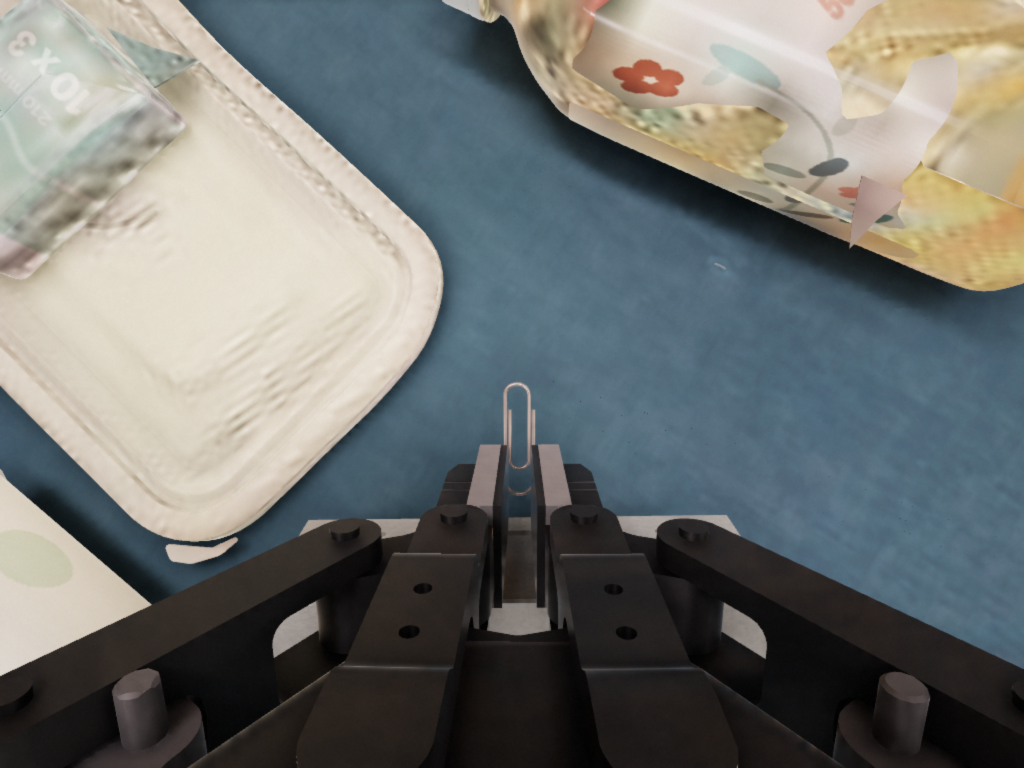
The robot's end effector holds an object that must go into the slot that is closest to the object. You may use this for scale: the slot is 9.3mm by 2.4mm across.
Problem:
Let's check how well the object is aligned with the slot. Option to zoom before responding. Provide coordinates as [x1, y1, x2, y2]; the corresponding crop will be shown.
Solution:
[390, 350, 610, 570]
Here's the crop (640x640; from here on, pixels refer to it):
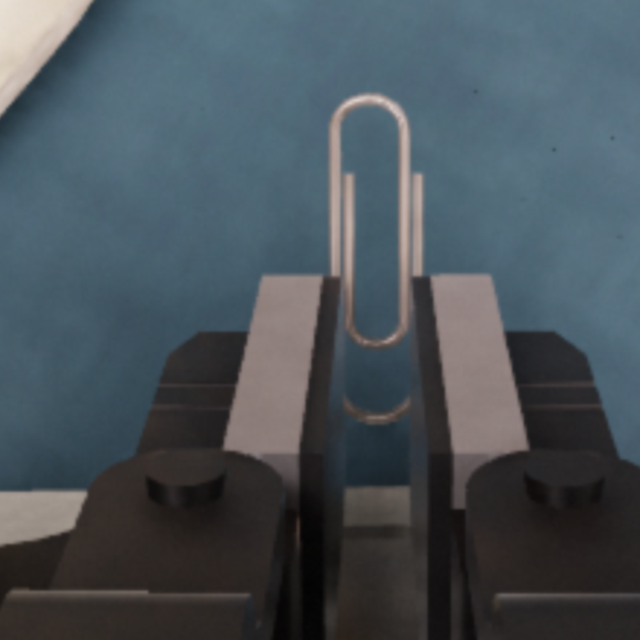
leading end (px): (377, 423)
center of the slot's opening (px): (358, 532)
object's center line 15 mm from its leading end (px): (376, 252)
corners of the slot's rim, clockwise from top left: (305, 526), (412, 524), (413, 539), (304, 540)
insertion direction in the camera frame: [0.01, 0.96, 0.28]
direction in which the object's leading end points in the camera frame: [0.01, 0.99, 0.14]

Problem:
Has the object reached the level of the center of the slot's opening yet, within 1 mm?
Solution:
no
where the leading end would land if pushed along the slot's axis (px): (377, 522)
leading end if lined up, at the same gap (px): (357, 432)
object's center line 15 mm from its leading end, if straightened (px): (375, 260)

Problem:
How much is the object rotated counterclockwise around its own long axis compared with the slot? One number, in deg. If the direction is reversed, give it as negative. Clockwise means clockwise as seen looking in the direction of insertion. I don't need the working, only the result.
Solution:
-1

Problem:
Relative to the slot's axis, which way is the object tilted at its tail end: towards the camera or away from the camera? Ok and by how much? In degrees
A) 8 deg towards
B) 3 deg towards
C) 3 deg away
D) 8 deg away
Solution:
D

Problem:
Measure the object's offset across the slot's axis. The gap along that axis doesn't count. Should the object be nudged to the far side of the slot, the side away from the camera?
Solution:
No

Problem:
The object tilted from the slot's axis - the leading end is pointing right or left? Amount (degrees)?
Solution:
0 deg
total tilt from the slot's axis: 9 deg
